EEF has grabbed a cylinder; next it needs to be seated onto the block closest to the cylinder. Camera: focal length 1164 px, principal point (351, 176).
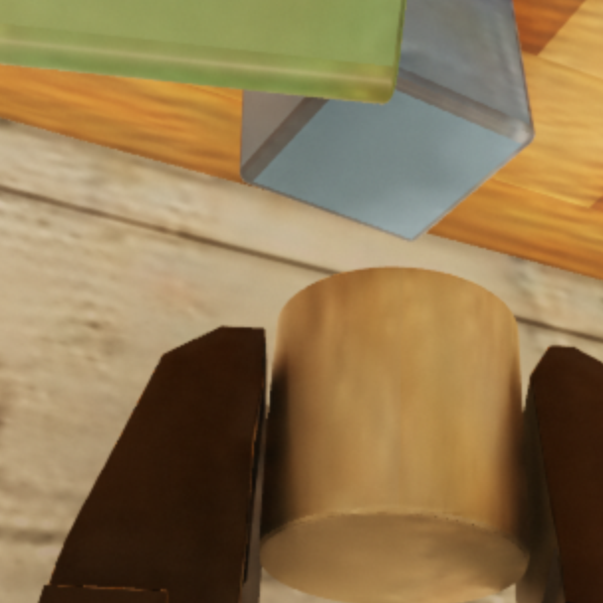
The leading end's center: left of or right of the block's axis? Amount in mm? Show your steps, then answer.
Leading end at (396, 330), block at (385, 162)
Gap along the axis ≈ 25.8 mm
Pushed straight on, it lands at (386, 165)
Its miss has a component of 0.4 px right
Scale that way ≈ 7.4 px/mm
Offset = 0.4 / 7.4 = 0.1 mm
Answer: 0.1 mm right
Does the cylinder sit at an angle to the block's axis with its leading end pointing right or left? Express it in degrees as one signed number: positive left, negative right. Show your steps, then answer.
Leading end at (396, 330)
20 mm back along its center line: (393, 487)
If it were straight, that would be at (406, 486)
The difference has a component of 12.6 px left
At about 9.0 px/mm, that's 12.6 / 9.0 = 1.4 mm
Its rear end leans asin(1.4 / 20) = 4° that way, so its leading end points right
Answer: -4
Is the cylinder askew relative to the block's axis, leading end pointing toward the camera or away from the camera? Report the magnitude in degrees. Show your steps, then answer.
If it were straight, the cylinder would be seen about 59° from end-on
It's seen about 60° from end-on
Its rear end leans 60 - 59 = 1° away from the camera, so its leading end points toward the camera
Answer: 1° toward
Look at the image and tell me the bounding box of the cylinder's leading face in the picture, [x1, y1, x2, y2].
[276, 263, 517, 386]
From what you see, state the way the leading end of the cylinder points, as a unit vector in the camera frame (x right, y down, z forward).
[0.04, -0.79, 0.61]
